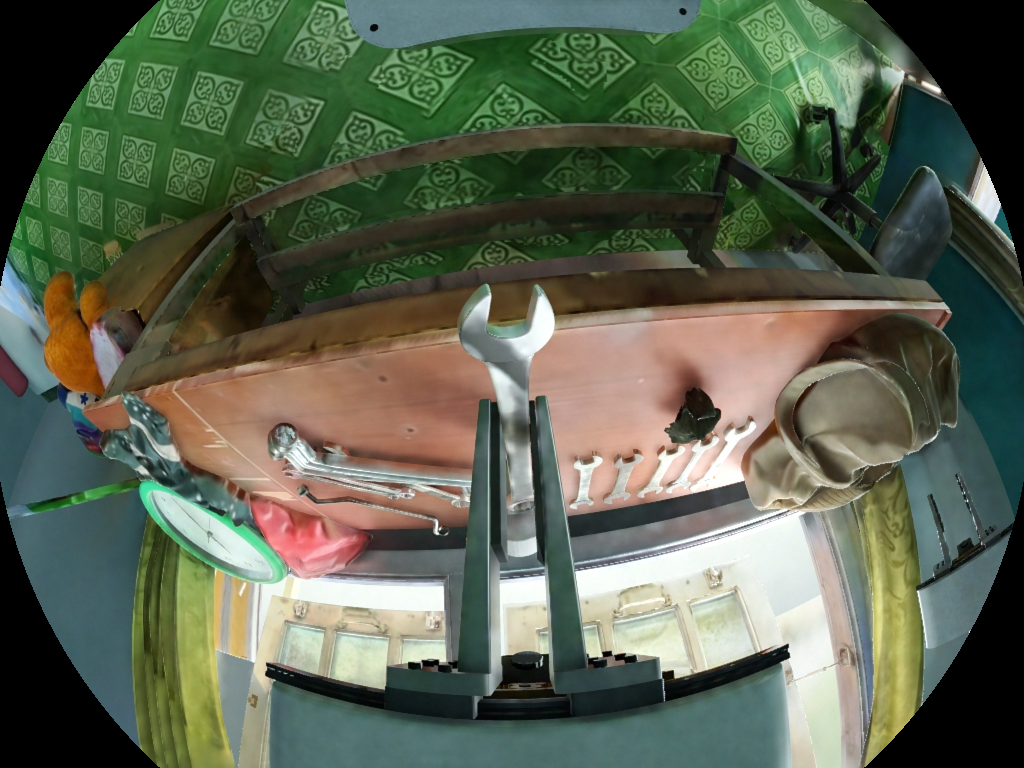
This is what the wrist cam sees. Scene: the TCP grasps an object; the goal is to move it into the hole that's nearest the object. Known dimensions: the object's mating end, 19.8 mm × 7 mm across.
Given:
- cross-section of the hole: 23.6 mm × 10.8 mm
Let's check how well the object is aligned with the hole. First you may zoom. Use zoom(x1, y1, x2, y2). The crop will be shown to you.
zoom(490, 440, 590, 540)
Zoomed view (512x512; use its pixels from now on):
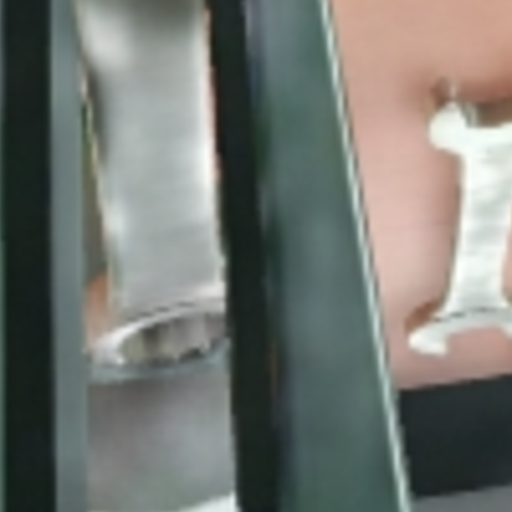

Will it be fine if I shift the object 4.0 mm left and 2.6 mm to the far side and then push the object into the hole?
No. Twist the object 8 degrees clockwise, as seen from its tail end. Then make that move, and guide it straight in.

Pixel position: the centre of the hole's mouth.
[135, 336]

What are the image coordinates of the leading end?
[170, 341]

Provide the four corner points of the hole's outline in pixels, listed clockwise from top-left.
[32, 303], [230, 283], [240, 367], [39, 388]

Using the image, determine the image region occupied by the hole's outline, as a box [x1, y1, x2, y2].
[32, 283, 240, 388]

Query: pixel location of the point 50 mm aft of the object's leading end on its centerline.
[153, 156]

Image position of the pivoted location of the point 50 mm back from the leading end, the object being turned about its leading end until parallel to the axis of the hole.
[158, 161]

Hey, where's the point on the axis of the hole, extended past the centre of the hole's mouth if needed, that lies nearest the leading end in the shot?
[134, 323]
